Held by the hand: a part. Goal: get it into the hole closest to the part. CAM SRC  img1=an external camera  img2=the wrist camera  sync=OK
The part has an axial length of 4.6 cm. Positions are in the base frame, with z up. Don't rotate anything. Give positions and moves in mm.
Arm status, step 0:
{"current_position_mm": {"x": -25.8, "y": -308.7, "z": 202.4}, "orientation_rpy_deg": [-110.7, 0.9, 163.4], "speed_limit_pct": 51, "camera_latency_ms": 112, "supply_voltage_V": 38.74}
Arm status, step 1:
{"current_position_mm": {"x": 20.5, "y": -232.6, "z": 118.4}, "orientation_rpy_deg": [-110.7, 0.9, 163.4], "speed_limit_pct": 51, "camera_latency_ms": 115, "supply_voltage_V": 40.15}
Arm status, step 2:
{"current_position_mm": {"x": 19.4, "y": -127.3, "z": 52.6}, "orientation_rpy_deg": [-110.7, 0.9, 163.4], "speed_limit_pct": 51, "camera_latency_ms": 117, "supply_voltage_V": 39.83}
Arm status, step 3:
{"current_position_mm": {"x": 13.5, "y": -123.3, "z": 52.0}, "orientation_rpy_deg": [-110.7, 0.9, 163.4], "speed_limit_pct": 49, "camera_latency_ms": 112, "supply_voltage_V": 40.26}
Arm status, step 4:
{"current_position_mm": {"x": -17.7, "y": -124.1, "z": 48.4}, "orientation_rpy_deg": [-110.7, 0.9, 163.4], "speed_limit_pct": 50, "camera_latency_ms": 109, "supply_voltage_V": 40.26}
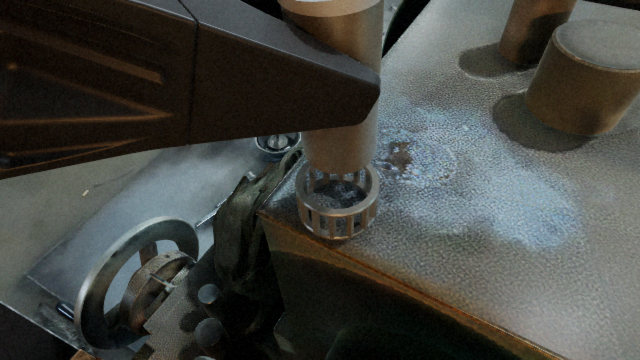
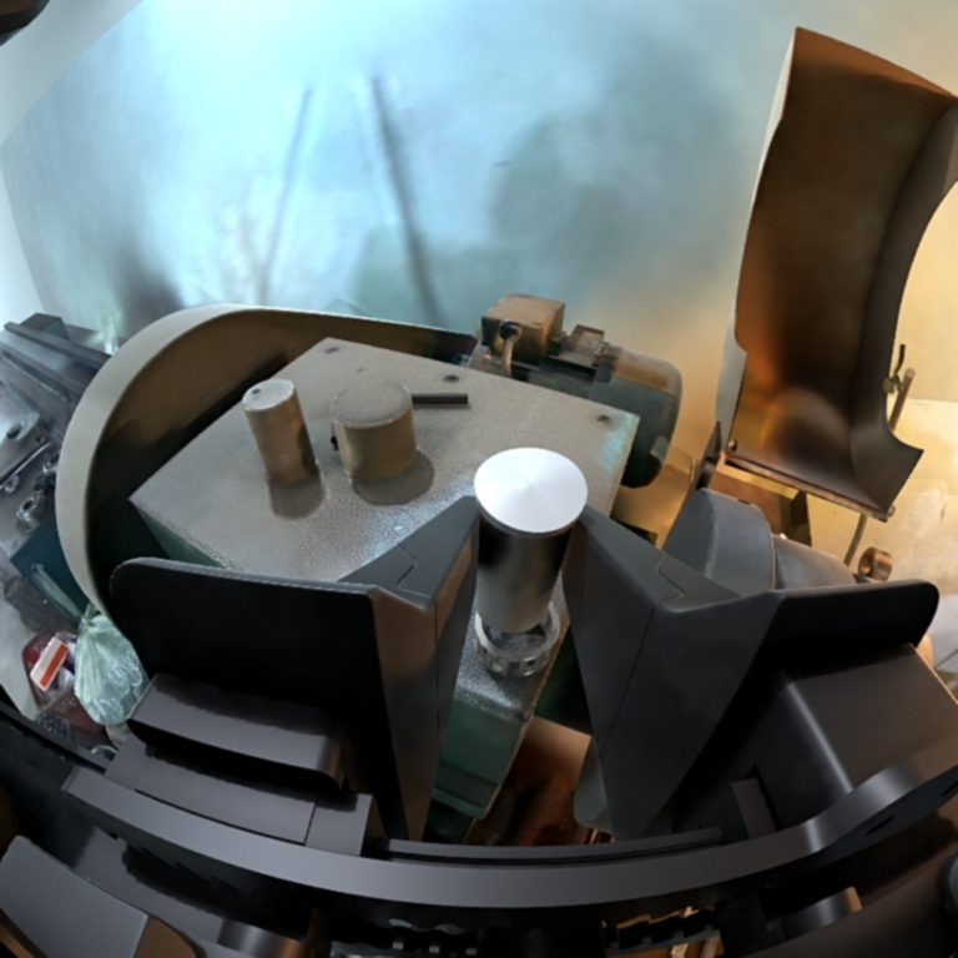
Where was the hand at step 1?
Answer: {"x": 20.5, "y": -232.6, "z": 118.4}
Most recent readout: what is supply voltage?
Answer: 40.26 V
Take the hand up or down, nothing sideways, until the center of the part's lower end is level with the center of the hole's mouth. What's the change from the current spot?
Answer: {"x": 0.0, "y": 0.0, "z": -10.9}
